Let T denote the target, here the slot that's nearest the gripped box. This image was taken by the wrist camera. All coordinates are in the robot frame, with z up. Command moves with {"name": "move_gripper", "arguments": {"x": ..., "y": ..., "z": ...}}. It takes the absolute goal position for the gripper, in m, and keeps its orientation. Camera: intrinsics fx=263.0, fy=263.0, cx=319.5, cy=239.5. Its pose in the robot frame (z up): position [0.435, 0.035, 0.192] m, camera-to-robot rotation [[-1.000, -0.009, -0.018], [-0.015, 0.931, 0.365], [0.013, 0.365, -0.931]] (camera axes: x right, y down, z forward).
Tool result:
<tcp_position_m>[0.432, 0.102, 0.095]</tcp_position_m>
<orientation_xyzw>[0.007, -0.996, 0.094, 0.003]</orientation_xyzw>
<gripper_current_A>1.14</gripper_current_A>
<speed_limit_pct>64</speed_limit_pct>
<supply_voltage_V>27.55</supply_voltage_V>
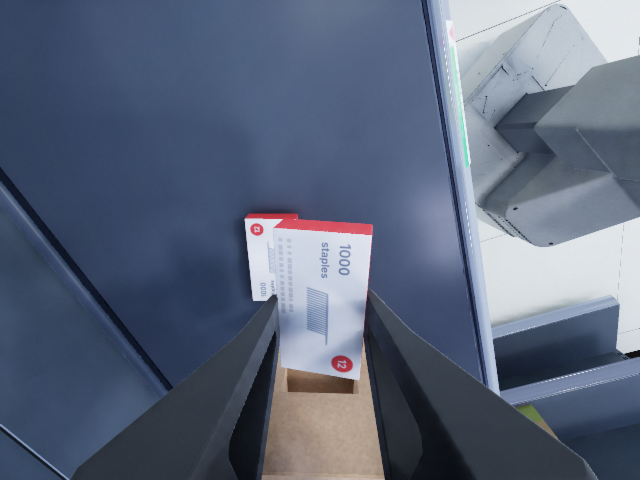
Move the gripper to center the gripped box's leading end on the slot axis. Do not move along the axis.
{"name": "move_gripper", "arguments": {"x": 0.432, "y": 0.102, "z": 0.077}}
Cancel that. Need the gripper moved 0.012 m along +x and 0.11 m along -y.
{"name": "move_gripper", "arguments": {"x": 0.444, "y": -0.008, "z": 0.095}}
